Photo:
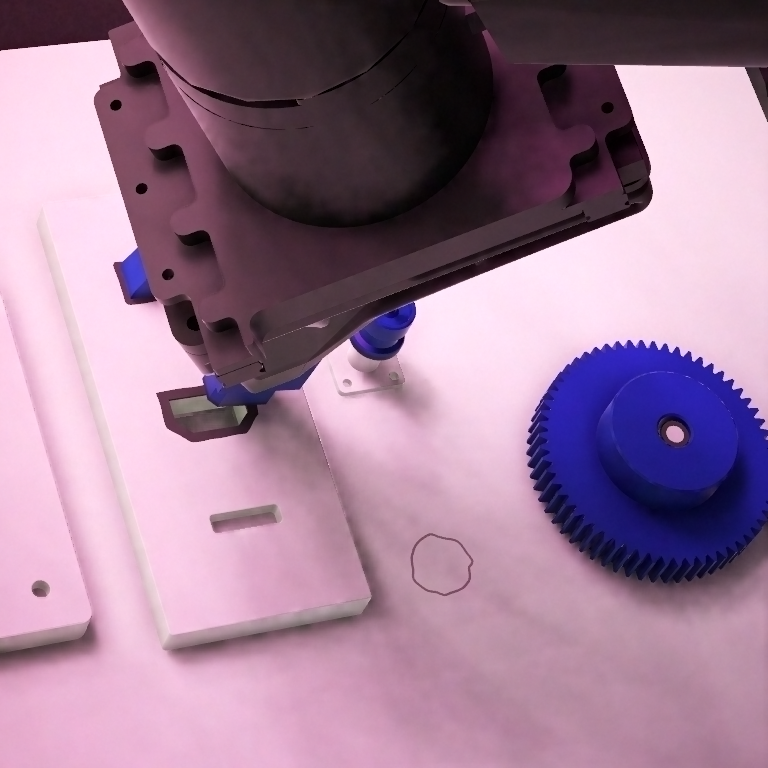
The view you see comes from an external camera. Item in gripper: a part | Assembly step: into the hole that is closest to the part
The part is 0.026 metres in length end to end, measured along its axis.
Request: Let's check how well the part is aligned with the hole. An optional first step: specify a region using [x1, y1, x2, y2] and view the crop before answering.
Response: [130, 290, 360, 520]
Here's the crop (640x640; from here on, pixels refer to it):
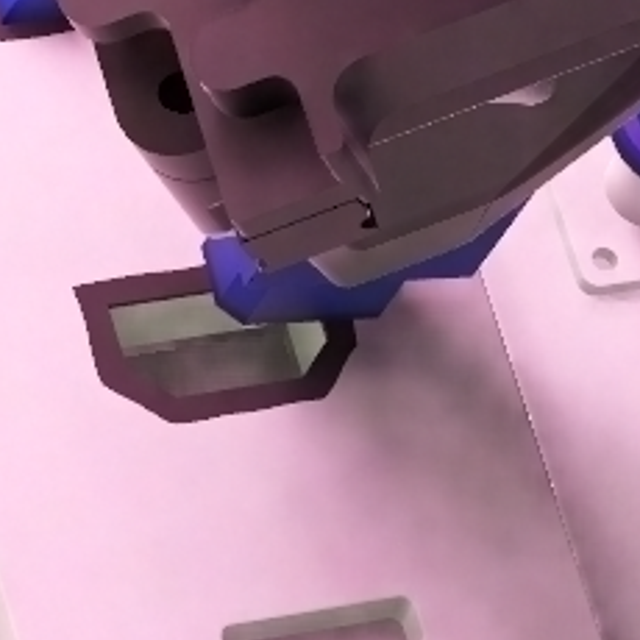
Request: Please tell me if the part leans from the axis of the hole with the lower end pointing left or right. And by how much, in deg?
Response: left, 6 degrees
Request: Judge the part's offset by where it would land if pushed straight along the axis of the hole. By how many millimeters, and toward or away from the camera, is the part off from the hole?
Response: 7.0 mm away from the camera.
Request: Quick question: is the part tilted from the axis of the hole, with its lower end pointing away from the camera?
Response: no
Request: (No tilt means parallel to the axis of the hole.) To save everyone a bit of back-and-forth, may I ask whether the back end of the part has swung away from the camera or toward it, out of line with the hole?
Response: Away
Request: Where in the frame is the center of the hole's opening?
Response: [223, 338]
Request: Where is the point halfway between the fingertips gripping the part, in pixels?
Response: [382, 172]
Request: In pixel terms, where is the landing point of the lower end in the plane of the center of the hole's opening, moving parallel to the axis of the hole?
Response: [294, 293]
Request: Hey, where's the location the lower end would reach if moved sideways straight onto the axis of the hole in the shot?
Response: [229, 326]
